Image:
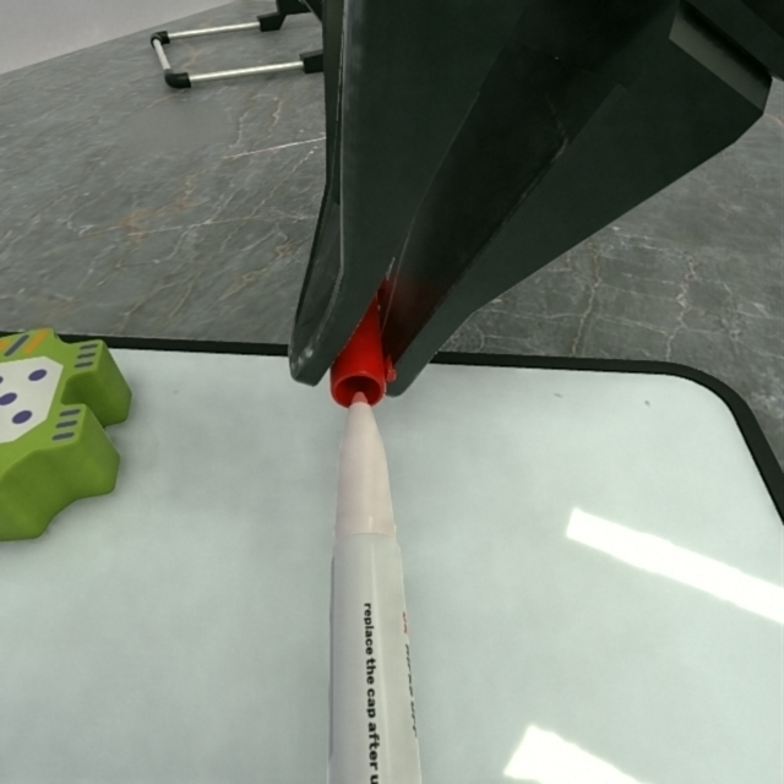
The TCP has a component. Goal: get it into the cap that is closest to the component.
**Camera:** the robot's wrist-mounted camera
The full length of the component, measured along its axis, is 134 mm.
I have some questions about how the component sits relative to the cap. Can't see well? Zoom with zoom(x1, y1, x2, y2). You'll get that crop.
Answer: zoom(260, 330, 470, 540)
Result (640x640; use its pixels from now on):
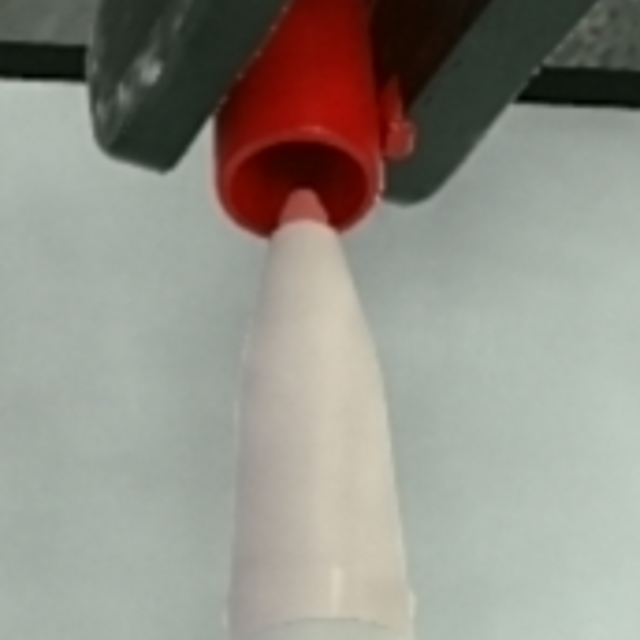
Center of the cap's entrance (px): [298, 189]
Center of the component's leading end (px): [303, 195]
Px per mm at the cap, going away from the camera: 10.9
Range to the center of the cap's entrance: 10.0 cm
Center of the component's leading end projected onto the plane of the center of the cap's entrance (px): [303, 191]
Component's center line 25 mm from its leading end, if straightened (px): [324, 546]
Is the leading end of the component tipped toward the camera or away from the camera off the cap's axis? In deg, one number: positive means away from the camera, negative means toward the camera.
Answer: 3
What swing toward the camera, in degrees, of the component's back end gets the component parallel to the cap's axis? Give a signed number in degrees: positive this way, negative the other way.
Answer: -3
